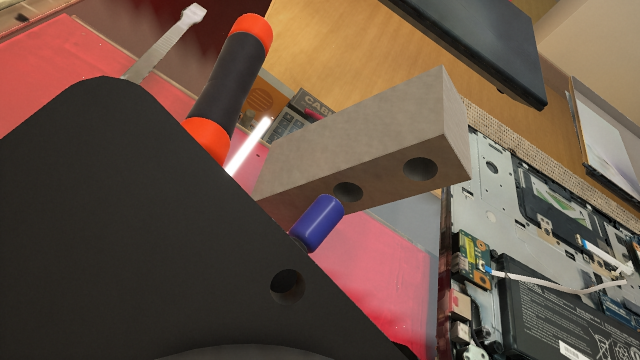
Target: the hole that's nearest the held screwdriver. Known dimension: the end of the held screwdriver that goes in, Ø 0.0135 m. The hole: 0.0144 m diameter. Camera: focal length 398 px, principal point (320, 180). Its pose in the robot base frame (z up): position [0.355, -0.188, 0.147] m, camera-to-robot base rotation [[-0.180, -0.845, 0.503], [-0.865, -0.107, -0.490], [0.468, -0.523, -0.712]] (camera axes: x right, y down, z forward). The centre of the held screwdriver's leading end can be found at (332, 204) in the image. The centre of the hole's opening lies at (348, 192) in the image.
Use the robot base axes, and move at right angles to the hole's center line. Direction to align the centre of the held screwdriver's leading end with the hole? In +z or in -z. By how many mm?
-z, 6.8 mm
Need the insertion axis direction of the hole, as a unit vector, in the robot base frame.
[0.91, -0.41, 0.00]
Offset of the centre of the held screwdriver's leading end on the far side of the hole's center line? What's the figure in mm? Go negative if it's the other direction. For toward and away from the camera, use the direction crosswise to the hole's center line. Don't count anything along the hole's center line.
-9.8
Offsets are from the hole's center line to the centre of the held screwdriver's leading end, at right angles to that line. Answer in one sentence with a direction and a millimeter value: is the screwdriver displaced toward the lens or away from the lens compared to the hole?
It is displaced 9.8 mm toward the lens.
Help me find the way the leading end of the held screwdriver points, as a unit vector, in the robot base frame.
[0.69, -0.68, 0.23]
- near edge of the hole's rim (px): (350, 182)
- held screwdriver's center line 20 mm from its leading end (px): (305, 237)
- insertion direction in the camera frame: [0.19, -0.73, 0.66]
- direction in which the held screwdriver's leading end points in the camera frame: [0.57, -0.63, 0.52]
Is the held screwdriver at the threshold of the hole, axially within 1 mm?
no
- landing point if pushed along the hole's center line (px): (339, 176)
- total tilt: 24 degrees
